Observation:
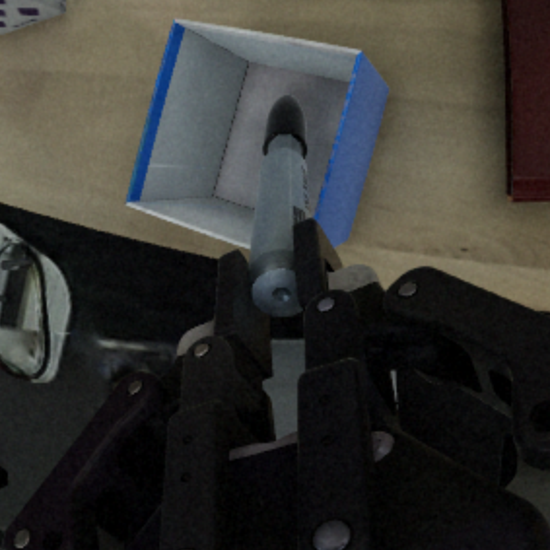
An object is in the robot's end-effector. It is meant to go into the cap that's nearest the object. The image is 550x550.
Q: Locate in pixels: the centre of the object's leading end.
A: (284, 149)
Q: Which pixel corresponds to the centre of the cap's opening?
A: (285, 150)
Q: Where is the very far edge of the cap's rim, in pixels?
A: (284, 165)
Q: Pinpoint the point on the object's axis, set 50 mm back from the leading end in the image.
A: (284, 194)
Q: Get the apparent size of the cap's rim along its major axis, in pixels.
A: 36 px
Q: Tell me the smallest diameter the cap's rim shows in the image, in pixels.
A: 30 px
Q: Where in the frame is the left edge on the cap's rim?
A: (266, 149)
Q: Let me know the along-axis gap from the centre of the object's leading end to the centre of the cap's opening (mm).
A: 3 mm
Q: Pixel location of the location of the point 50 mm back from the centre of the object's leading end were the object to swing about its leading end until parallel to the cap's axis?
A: (281, 213)
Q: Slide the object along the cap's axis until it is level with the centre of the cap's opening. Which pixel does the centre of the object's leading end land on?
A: (284, 146)
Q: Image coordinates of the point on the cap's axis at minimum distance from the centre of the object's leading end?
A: (284, 154)
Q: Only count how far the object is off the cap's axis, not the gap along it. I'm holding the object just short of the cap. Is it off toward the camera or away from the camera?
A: It's off toward the camera.
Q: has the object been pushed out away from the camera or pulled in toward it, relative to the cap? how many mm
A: pulled in toward the camera, 3 mm
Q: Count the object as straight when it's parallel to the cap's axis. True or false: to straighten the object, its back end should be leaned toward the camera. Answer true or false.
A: false
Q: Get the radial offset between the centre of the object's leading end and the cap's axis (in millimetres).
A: 3 mm
